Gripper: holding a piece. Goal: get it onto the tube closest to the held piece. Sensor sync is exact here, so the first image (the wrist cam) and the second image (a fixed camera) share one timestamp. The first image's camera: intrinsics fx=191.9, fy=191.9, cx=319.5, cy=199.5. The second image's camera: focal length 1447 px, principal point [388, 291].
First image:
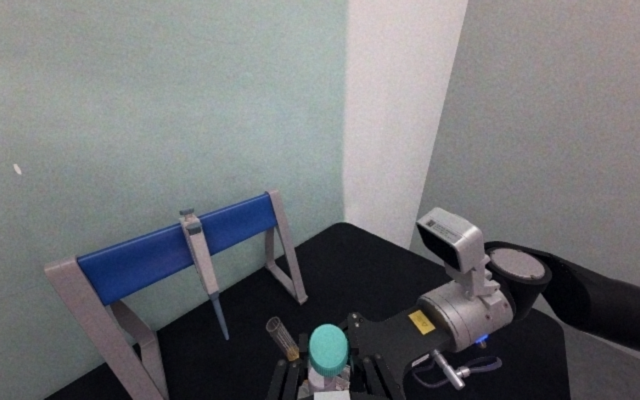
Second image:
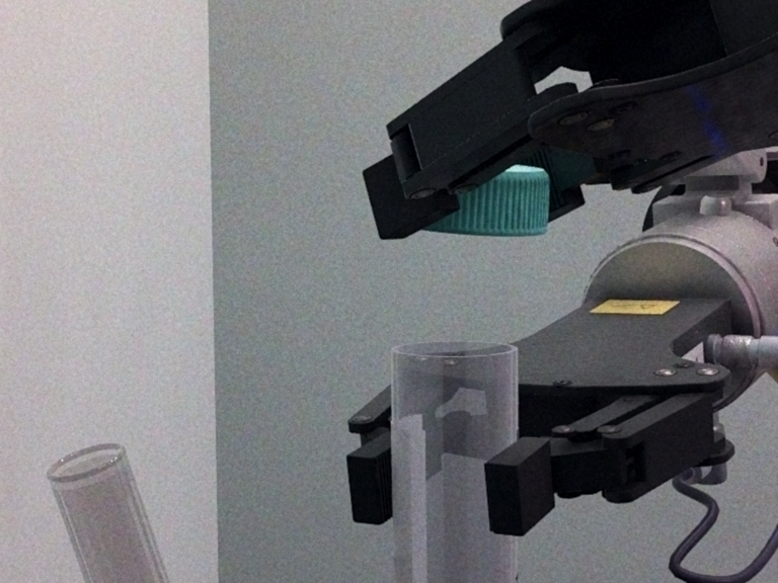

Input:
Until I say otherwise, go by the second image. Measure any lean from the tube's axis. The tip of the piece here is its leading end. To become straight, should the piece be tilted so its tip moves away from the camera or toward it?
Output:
It should be tilted so its tip moves toward the camera.

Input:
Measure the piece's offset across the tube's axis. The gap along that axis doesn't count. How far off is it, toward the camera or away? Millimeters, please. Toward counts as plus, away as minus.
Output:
-5.4 mm

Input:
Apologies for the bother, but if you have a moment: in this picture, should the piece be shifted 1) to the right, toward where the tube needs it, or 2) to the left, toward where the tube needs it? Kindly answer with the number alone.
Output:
2

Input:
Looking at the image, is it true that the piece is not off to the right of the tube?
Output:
No

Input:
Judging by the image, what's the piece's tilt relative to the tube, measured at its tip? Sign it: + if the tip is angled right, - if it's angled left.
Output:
-4°
